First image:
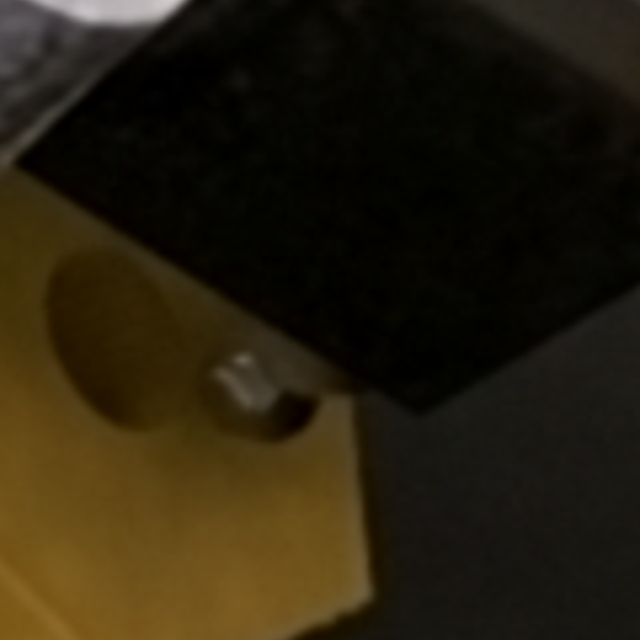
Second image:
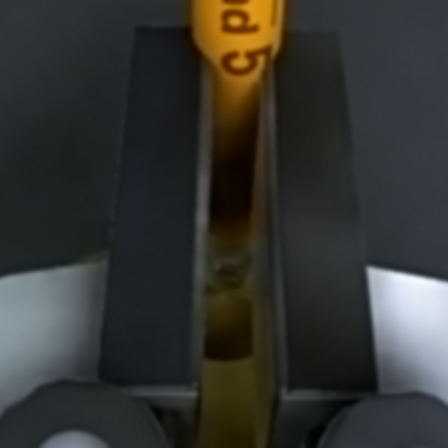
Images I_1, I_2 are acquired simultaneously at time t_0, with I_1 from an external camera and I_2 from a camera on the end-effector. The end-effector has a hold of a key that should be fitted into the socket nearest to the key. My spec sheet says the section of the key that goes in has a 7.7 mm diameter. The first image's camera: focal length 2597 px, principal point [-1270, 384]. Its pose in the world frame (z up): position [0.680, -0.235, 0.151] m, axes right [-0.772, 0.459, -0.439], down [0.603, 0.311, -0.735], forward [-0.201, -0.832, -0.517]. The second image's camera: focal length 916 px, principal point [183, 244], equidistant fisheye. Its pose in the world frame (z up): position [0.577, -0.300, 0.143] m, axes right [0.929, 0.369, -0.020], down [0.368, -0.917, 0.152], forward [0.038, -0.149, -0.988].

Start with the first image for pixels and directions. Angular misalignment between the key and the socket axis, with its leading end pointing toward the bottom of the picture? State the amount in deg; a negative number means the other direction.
12

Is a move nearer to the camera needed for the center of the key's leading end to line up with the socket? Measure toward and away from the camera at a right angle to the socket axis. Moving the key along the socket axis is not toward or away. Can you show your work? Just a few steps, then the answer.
The first image: leading end at [231, 404], socket at [118, 339]
The second image: leading end at [226, 273], socket at [223, 326]
Let g be the gap along the axis, d the offset away from the first image's camera, and s the offset downward in the first image
s ≈ 5.5 mm
In the first image it looks 3.7 mm out along the axis: 0.82 g + 0.58 d - 0.01 s = 3.7
In the second image it looks 0.1 mm across the axis (right is positive): -0.87 d + 0.5 s = 0.1
Solving: g = 2.4 mm, d = 3.0 mm
=> Yes

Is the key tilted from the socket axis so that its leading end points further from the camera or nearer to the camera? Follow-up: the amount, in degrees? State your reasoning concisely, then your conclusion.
If it were straight, the key would be seen about 56° from end-on
It's seen about 50° from end-on
Its back end leans 56 - 50 = 6° nearer to the camera, so its leading end points further from the camera
=> Further, 6 degrees
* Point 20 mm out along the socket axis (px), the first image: [462, 212]
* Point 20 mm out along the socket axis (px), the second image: [229, 180]
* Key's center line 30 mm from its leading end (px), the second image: [233, 83]
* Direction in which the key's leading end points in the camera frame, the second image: [0.01, 0.60, 0.80]
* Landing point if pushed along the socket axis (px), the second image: [225, 290]
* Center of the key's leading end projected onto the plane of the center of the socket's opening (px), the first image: [191, 417]

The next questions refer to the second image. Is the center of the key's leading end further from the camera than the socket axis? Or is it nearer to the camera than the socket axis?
Further

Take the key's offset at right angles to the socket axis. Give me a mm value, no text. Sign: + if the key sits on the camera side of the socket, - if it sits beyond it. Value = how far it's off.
-6.2
